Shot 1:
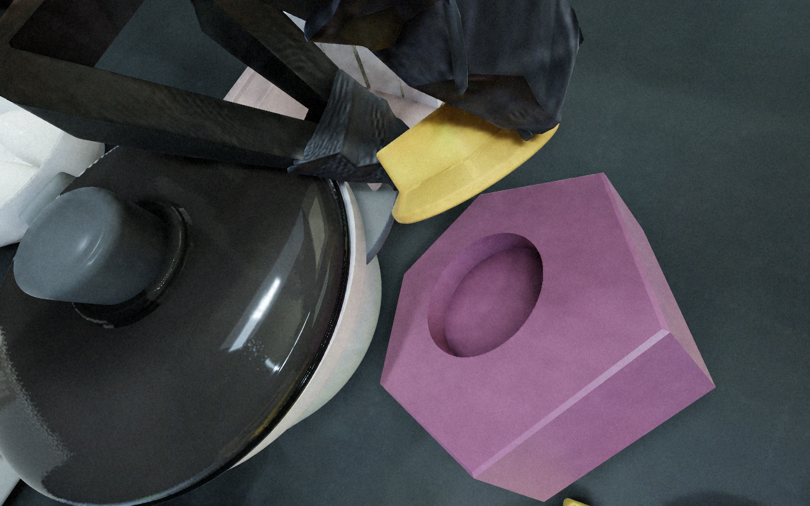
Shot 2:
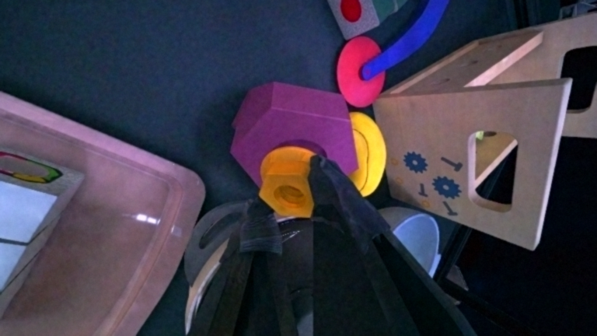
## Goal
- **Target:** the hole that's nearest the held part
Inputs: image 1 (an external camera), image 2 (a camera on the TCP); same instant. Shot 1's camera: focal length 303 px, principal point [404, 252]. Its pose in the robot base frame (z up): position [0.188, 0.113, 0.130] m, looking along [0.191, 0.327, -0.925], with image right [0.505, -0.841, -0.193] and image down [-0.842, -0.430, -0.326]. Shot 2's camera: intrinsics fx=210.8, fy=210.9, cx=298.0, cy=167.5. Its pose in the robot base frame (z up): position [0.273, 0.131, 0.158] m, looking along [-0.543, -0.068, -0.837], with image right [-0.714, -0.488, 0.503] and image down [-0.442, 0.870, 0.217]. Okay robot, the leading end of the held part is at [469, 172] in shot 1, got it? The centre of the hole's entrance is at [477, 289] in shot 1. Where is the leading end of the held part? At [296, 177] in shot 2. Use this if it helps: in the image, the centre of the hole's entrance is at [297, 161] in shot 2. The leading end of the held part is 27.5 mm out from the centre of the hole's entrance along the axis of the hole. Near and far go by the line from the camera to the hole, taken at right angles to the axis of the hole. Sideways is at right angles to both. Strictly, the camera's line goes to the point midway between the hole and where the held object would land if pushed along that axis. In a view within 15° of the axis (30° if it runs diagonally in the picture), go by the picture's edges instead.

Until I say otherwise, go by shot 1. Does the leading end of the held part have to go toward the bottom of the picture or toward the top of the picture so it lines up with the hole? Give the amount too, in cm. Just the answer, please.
Down, 1.8 cm

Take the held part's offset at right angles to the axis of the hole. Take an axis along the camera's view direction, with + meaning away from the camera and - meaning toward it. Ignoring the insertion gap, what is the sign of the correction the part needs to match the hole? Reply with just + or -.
+

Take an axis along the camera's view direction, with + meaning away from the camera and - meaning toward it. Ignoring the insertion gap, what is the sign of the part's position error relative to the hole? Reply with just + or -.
-

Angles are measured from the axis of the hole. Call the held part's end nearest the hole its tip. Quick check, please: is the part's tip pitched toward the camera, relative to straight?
Yes

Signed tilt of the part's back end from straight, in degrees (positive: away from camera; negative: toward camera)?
+10°

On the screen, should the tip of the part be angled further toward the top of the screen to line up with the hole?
Yes

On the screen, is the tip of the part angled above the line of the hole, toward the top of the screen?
No

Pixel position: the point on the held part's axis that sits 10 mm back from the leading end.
[442, 126]

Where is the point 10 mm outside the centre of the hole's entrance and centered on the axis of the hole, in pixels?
[452, 270]

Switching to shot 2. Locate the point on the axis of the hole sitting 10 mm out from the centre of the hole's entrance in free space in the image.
[298, 174]

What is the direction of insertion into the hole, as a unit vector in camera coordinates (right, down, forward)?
[-0.02, -0.76, 0.65]

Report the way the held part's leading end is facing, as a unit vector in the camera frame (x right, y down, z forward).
[0.24, -0.62, 0.75]

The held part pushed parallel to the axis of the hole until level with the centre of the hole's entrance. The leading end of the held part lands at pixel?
[296, 137]

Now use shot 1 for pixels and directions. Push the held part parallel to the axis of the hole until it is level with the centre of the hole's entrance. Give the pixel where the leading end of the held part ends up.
[543, 247]

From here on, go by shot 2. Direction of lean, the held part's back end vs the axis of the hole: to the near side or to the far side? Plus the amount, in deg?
Near side, 11 deg

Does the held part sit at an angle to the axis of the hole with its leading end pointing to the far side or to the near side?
Far side
